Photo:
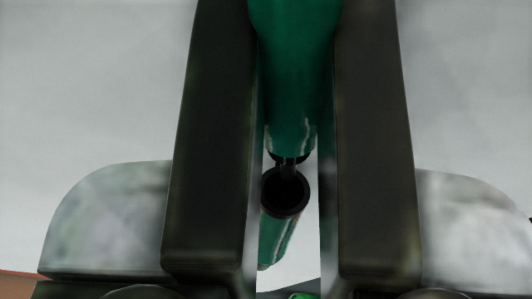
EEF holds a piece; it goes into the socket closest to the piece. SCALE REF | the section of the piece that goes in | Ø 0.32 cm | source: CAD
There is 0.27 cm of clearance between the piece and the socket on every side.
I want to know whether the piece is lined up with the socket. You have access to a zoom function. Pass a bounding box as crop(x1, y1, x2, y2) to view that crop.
crop(210, 60, 390, 240)
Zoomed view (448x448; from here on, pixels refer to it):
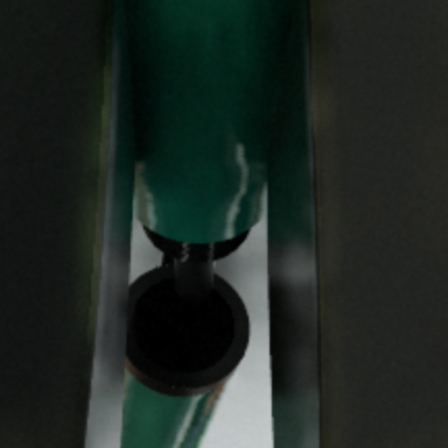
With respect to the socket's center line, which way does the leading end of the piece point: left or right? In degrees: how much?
right, 5°
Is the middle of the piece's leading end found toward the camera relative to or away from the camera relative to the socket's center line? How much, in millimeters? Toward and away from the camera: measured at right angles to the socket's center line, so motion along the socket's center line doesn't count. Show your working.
Leading end at (193, 284), socket at (183, 324)
Gap along the axis ≈ 0.8 mm
Pushed straight in, it lands at (192, 289)
Its miss has a component of 36.3 px away from the camera
Scale that way ≈ 10.77 px/mm
Offset = 36.3 / 10.77 = 3.4 mm
So: away, 3.4 mm
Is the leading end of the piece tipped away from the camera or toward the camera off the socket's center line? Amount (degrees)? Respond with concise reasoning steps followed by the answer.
If it were straight, the piece would be seen about 26° from end-on
It's seen about 20° from end-on
Its rear end leans 26 - 20 = 6° toward the camera, so its leading end points away from the camera
So: away, 6°
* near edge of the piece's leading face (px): (188, 302)
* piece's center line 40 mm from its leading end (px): (204, 26)
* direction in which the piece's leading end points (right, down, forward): [0.03, 0.39, 0.92]
